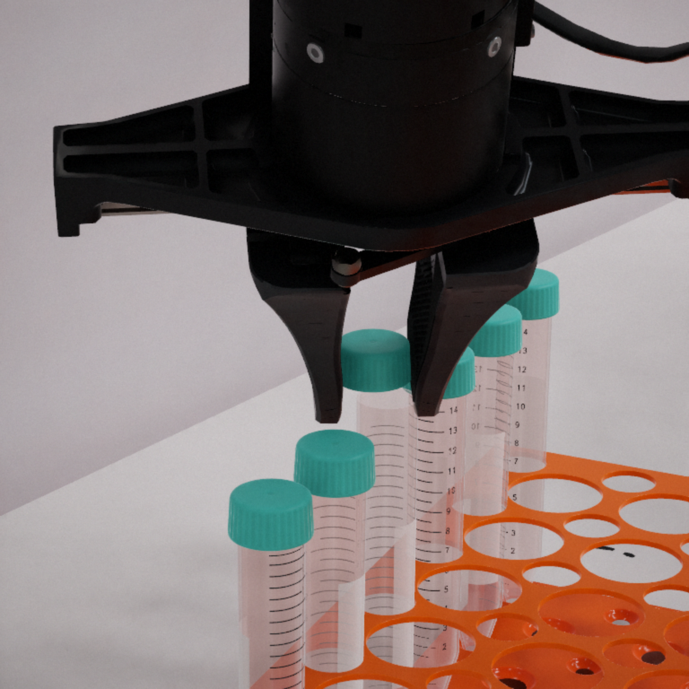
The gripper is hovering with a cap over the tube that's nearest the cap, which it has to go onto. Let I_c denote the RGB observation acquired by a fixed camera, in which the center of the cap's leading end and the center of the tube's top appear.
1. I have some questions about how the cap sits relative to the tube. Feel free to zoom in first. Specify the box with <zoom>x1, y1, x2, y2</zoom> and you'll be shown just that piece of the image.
<zoom>270, 290, 410, 430</zoom>
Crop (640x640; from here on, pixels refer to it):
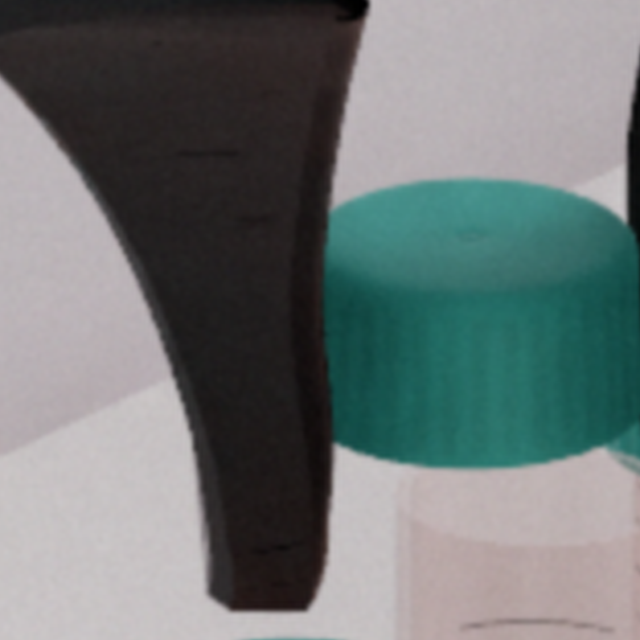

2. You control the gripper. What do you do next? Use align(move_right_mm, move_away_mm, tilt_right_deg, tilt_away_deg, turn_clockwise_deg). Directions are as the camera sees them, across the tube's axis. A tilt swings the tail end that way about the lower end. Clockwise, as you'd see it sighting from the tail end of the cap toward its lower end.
align(4.0, -7.4, 1, 2, 0)
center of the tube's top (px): [536, 492]
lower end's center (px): [471, 400]
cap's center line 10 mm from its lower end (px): [471, 245]
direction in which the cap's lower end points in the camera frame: [0.00, 0.92, 0.38]
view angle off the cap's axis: 66.6°
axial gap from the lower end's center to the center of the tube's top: 3.0 mm
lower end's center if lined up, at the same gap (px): [537, 446]
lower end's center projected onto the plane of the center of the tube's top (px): [470, 446]
